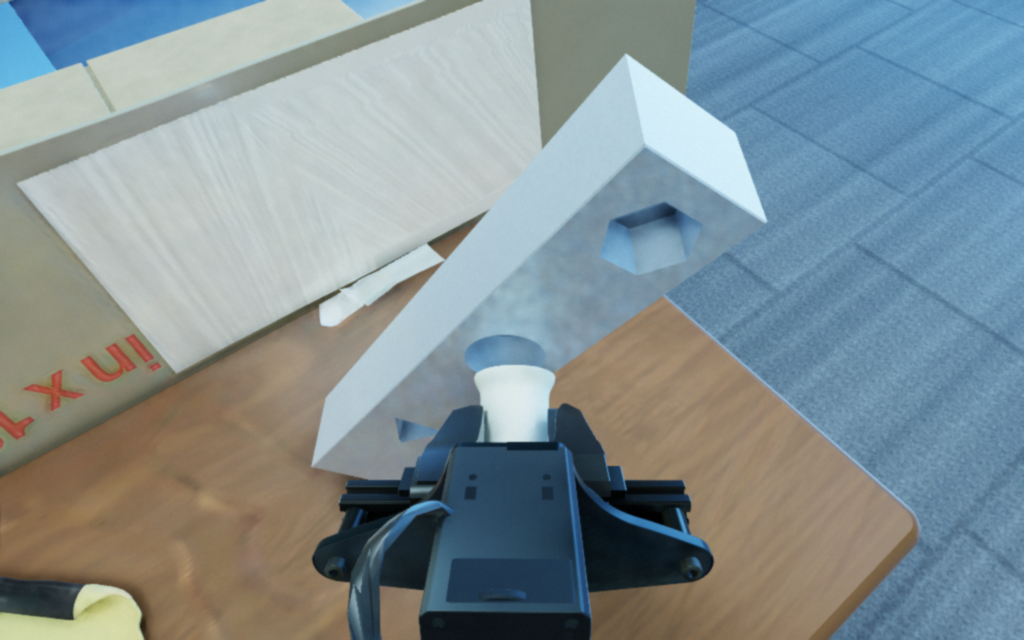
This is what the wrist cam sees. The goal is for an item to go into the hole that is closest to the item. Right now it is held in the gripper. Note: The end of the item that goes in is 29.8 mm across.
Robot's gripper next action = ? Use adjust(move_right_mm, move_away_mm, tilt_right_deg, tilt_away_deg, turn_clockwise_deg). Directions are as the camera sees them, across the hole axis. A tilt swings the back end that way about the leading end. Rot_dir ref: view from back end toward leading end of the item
adjust(-3.6, 2.0, 0, -13, 0)
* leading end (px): (514, 377)
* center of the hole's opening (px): (505, 358)
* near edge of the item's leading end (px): (515, 364)
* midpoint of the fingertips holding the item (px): (514, 425)
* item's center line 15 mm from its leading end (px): (514, 417)
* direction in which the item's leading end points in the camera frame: [0.00, -0.92, 0.39]
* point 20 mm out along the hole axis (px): (504, 404)
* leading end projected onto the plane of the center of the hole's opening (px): (514, 355)
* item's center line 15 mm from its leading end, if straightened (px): (514, 414)
